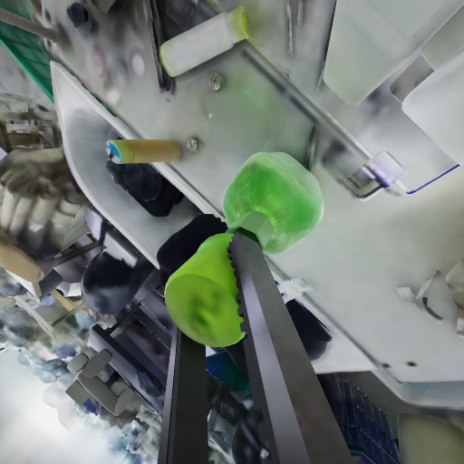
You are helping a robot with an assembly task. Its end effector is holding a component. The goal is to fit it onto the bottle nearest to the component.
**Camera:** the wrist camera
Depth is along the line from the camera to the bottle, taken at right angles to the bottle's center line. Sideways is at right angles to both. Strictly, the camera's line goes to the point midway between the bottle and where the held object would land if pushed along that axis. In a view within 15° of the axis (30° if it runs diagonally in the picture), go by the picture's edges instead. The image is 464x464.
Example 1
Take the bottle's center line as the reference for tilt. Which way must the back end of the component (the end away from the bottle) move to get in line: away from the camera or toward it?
Away from the camera
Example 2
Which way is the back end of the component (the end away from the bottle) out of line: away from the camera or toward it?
Toward it
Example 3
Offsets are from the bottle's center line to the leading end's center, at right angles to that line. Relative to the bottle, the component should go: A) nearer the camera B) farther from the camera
B
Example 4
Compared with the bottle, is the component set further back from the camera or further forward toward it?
Further forward
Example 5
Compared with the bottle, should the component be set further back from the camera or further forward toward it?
Further back
